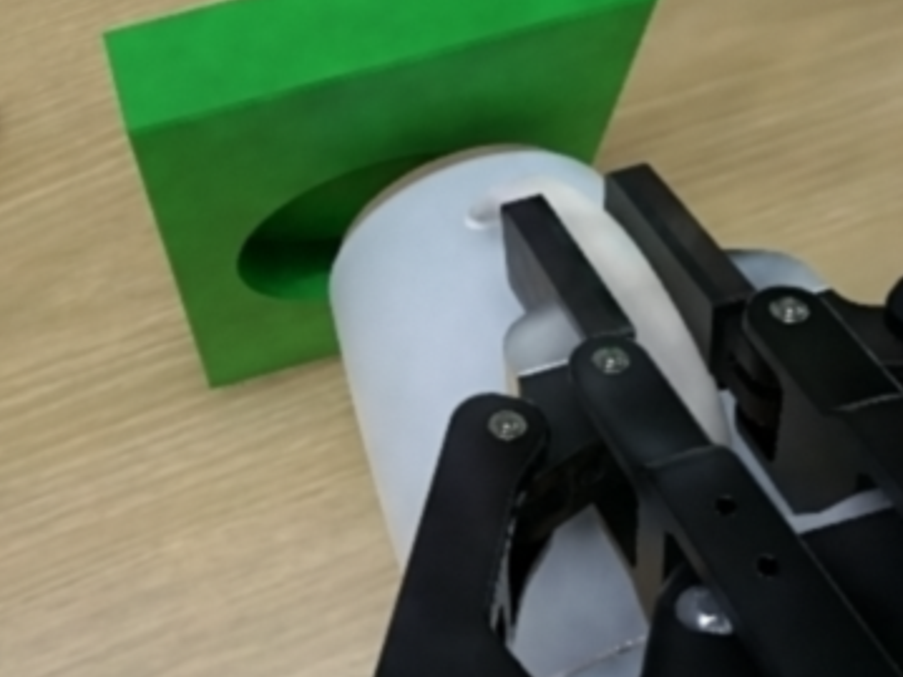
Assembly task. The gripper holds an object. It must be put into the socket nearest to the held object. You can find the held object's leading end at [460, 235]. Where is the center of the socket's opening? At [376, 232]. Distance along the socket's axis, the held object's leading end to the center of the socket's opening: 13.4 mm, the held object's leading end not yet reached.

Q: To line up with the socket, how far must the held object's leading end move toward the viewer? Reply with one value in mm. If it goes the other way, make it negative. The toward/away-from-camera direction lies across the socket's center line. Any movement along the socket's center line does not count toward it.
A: -9.1

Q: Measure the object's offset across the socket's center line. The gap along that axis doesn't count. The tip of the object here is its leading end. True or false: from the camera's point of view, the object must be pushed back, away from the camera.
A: True

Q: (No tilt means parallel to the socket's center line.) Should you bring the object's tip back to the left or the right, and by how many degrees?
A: The right, 2°

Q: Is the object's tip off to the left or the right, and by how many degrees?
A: The left, 2°

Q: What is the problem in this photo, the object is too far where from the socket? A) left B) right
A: B

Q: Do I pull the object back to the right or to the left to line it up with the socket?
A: left

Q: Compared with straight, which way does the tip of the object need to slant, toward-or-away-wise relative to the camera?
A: Toward the camera

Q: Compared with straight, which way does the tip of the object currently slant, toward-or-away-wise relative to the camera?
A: Away from the camera

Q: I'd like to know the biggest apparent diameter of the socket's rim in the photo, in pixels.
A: 291

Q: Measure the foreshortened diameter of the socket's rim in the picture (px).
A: 119

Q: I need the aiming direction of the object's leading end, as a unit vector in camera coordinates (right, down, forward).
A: [-0.22, -0.72, 0.66]

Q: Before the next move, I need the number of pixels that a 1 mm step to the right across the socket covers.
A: 3.5

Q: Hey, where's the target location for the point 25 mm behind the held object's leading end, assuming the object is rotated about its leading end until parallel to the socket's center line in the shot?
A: [493, 317]

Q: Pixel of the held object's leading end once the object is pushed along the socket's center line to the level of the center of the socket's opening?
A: [444, 193]
